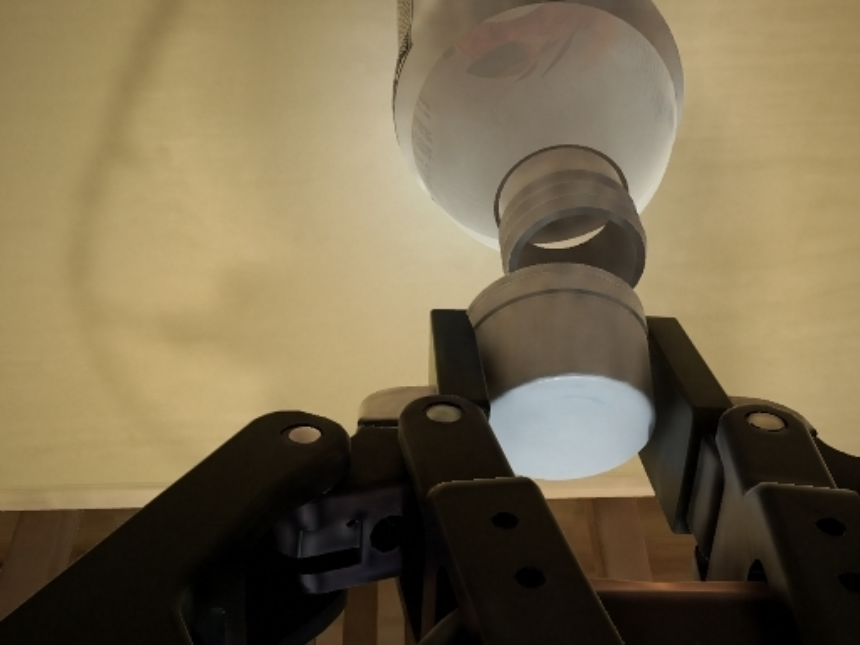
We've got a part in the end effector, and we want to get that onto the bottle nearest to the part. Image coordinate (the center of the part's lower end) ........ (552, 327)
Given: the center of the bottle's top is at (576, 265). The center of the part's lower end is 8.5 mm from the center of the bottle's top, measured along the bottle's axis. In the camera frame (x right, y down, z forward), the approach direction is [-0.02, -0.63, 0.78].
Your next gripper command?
Tilt the part's tail end 3° right and 7° to the near side, pivoting on its leading end. Shift the part 6.7 mm right and 6.1 mm to the near side. Then push it straight on.
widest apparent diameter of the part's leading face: 184 px
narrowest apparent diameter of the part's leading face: 123 px
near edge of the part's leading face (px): (535, 263)
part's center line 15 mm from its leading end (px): (560, 392)
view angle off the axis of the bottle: 37°
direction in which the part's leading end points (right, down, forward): [-0.01, -0.73, 0.68]
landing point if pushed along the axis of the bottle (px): (546, 299)
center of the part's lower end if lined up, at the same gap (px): (583, 293)
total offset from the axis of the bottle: 9.1 mm
